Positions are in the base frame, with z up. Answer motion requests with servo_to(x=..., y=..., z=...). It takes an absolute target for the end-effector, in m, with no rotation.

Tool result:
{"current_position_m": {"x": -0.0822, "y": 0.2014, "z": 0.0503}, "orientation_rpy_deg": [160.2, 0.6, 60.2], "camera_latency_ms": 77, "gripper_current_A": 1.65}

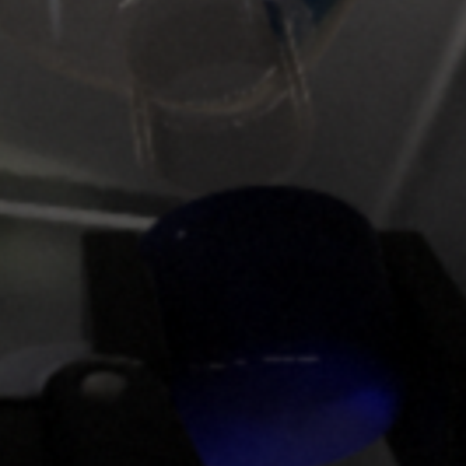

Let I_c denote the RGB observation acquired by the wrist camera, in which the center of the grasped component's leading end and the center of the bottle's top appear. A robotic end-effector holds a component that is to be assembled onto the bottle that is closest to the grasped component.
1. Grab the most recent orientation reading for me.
[160.2, 0.6, 60.2]
